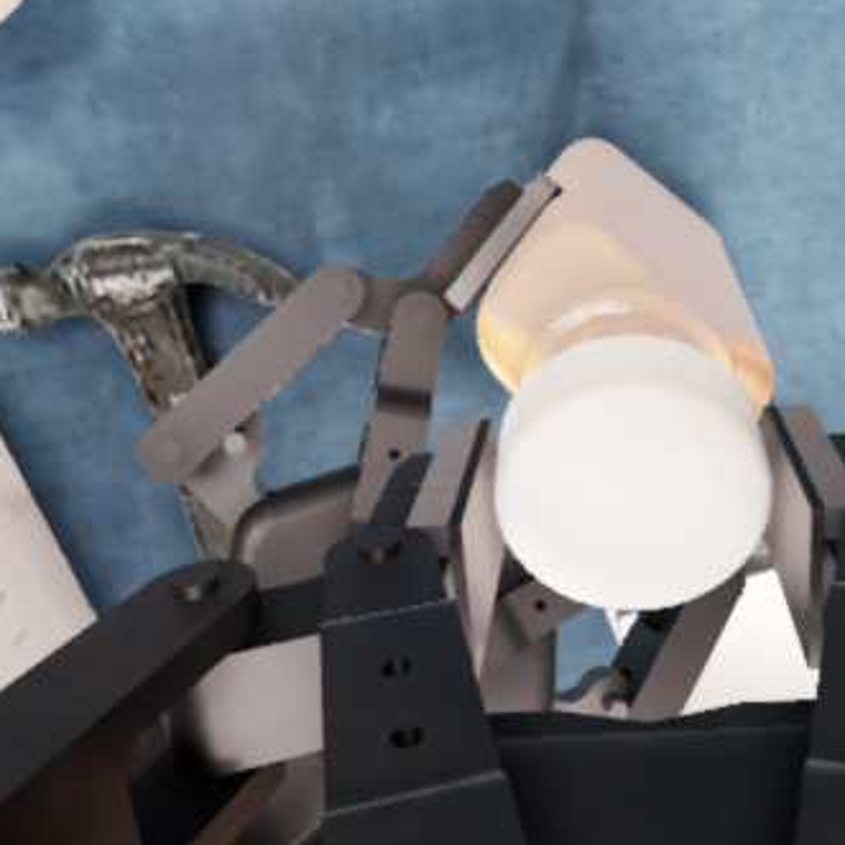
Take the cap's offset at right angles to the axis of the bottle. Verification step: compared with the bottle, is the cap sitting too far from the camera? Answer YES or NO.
NO
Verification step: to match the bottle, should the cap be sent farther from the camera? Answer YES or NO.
YES
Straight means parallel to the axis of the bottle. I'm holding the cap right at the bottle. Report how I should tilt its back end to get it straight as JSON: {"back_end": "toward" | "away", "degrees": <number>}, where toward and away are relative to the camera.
{"back_end": "toward", "degrees": 10}
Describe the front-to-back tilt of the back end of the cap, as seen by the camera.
Leaning away from the camera
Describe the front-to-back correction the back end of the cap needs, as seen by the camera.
Leaning toward the camera
